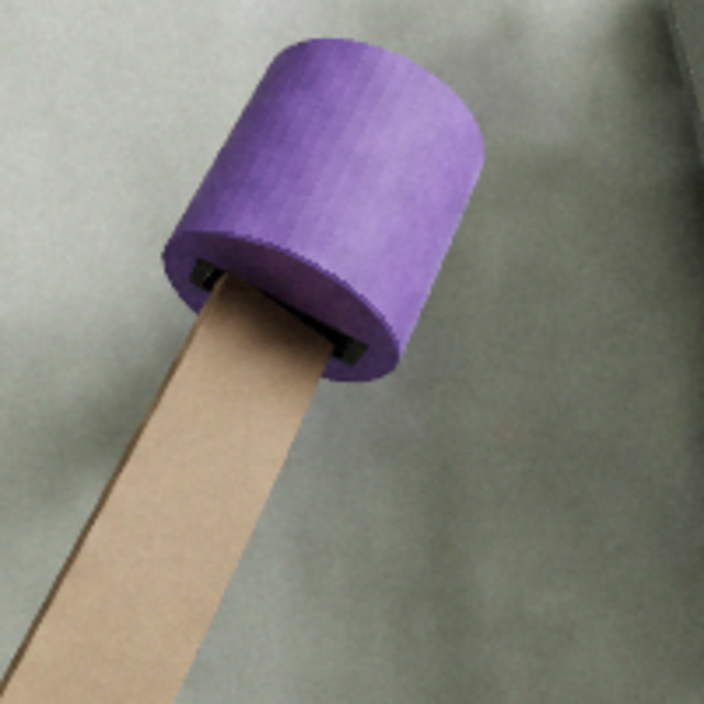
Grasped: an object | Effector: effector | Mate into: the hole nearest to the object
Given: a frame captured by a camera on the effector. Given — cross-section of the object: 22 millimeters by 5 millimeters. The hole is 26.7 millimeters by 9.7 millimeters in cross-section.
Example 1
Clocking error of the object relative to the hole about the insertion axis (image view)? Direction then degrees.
CW 14 deg
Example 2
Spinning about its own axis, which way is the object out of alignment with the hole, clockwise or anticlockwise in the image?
It's out clockwise.
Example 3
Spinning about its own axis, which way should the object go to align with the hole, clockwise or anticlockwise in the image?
It should go anticlockwise.
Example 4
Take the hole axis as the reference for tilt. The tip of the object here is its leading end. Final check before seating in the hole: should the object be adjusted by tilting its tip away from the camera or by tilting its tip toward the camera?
It should be adjusted by tilting its tip 12° toward the camera.
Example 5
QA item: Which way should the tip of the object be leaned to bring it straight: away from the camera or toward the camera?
The tip should be leaned 12° toward the camera.
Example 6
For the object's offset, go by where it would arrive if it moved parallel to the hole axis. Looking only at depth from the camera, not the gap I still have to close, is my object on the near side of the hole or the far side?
It's on the near side.
